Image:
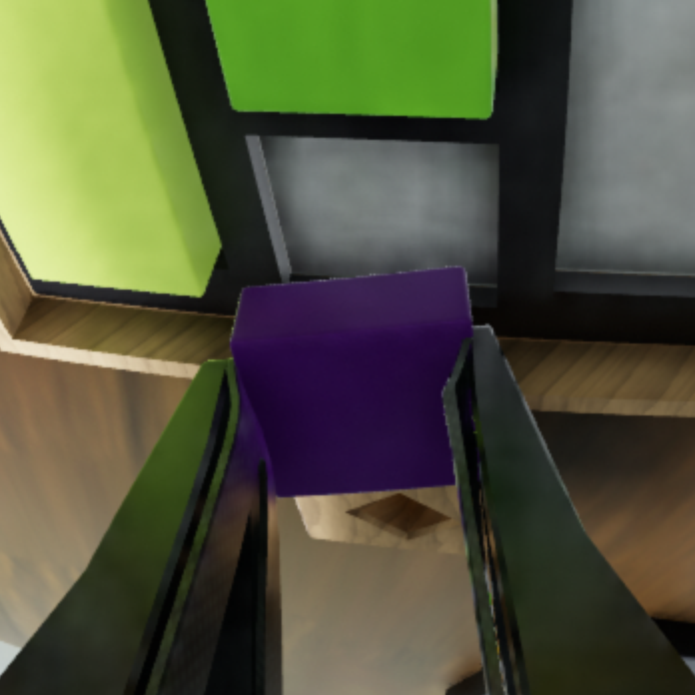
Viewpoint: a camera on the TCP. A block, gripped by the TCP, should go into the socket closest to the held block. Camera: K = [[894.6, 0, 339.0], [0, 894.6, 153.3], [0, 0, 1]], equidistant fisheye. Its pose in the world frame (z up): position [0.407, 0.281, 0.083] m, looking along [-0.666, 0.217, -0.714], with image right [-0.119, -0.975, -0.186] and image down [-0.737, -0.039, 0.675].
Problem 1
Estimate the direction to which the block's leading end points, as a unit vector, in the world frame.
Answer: [-0.25, 0.17, -0.95]

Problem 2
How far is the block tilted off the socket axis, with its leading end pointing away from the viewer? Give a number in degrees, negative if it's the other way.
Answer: 16

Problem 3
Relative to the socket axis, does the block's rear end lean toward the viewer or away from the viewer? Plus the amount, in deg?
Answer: 16° toward

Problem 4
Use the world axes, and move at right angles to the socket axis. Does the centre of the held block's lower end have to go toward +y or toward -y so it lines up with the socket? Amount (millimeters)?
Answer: 1.0 mm -y

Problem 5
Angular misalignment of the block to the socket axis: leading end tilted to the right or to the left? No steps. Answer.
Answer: left

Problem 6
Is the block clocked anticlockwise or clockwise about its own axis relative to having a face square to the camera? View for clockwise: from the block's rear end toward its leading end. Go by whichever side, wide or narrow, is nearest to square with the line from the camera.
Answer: anticlockwise

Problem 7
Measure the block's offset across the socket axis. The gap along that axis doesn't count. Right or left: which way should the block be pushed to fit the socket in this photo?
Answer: It should be pushed to the left.

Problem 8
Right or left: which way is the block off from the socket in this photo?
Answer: It's off to the right.

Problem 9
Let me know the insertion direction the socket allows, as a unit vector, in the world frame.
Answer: [0.00, 0.00, -1.00]

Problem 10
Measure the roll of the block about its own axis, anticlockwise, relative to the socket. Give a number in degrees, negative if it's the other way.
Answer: 4

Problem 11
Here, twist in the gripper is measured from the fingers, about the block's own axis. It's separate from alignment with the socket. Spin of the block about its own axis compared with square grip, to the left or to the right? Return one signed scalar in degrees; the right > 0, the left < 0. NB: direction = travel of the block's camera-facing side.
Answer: 1

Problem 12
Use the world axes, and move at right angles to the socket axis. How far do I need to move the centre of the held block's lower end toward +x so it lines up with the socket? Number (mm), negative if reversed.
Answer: 12.7

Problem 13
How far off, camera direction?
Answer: 12.6 mm too far from the camera.

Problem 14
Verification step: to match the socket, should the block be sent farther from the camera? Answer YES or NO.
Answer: NO
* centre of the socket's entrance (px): [379, 227]
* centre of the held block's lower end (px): [366, 359]
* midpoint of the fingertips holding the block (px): [362, 390]
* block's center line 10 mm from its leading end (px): [364, 414]
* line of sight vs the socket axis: 48°
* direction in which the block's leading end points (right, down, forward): [0.05, -0.47, 0.88]
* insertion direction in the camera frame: [0.19, -0.68, 0.71]
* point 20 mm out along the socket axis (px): [351, 359]
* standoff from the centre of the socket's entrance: 11.4 mm
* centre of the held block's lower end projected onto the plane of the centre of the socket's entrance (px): [380, 291]
